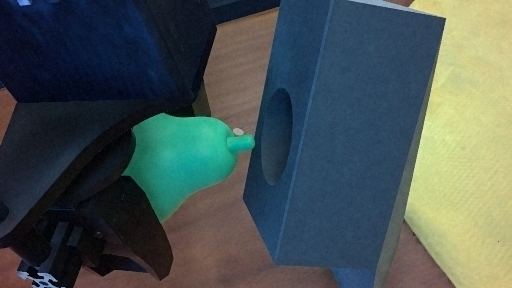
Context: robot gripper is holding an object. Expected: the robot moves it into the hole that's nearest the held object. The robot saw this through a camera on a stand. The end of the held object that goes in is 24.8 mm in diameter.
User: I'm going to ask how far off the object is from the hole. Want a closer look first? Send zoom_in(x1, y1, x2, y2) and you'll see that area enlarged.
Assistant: zoom_in(50, 0, 320, 270)
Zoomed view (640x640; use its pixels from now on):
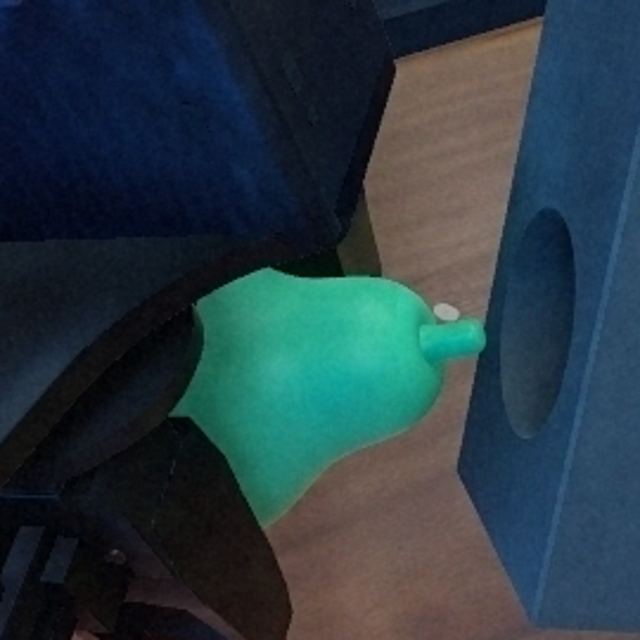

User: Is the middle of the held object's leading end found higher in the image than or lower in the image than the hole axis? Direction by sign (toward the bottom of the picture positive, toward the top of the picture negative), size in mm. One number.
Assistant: 2.2

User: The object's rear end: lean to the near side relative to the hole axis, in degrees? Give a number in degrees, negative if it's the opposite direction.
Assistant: -32.9

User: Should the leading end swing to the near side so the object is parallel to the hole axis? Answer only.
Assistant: no

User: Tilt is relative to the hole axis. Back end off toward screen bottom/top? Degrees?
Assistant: Toward screen bottom, 17.2°

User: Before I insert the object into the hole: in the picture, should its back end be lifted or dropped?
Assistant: Lifted

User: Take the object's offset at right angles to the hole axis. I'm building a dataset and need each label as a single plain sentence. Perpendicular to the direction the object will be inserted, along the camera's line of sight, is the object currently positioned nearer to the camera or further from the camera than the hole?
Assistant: It is positioned further from the camera.

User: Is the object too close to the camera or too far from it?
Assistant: Too far

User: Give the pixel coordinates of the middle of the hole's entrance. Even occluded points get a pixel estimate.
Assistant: (535, 322)

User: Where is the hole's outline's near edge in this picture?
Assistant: (573, 325)

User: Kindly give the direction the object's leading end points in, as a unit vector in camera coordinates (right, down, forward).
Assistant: [0.94, -0.19, -0.28]

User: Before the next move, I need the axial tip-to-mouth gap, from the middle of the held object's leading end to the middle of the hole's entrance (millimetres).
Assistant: 3.2 mm

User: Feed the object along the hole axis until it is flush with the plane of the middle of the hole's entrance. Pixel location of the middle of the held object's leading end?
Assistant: (506, 337)
